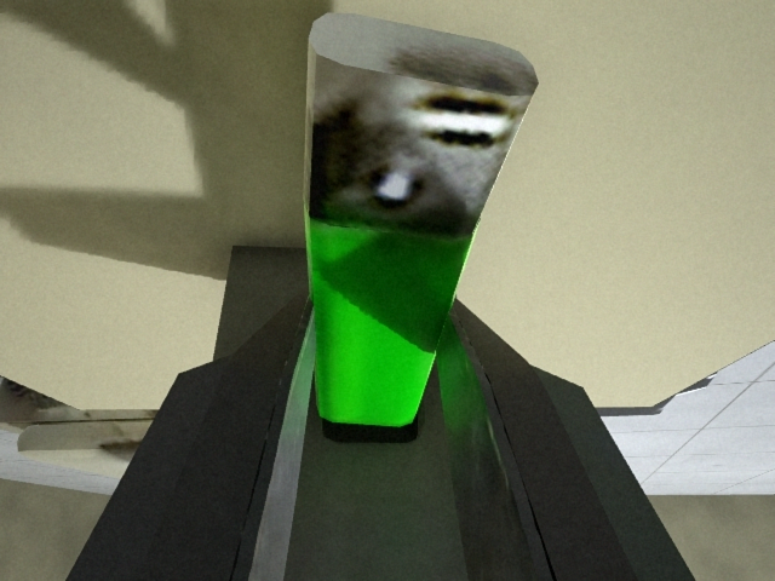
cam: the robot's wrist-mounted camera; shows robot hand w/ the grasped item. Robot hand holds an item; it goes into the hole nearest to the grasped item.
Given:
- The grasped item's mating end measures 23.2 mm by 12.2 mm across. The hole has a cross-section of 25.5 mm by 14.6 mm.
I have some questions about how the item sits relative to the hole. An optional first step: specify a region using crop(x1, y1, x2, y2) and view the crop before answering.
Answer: crop(170, 110, 600, 540)
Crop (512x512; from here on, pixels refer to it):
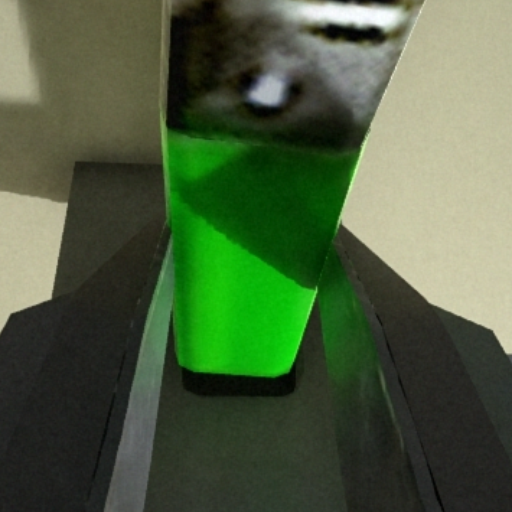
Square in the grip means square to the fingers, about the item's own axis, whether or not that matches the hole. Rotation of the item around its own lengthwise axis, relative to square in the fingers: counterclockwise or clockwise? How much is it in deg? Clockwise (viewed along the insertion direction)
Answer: clockwise, 2°
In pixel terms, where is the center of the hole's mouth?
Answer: (242, 359)
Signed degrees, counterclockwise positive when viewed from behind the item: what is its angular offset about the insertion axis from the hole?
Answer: -3
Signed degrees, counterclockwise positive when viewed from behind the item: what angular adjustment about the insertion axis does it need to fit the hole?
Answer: +3
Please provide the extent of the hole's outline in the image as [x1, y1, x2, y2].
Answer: [178, 324, 303, 396]
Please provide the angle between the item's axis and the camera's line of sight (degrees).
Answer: 26°
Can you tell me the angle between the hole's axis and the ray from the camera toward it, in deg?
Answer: 14°
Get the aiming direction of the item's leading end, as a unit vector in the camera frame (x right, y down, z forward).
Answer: [-0.10, 0.63, 0.77]
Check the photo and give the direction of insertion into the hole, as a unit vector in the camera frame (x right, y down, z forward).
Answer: [-0.07, 0.47, 0.88]
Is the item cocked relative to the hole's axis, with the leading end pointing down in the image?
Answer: yes
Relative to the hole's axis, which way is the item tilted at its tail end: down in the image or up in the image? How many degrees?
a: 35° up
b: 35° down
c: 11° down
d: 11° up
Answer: d
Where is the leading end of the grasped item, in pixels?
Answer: (235, 345)
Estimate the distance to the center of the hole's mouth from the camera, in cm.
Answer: 12.2 cm
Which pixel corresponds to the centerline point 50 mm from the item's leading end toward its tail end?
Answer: (262, 168)
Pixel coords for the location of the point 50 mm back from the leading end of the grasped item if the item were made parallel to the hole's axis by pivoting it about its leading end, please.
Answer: (251, 228)
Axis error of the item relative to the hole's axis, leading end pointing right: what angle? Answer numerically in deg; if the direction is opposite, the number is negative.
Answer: -2
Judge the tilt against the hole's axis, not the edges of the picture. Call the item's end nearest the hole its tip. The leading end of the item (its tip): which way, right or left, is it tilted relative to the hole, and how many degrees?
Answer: Left, 2°
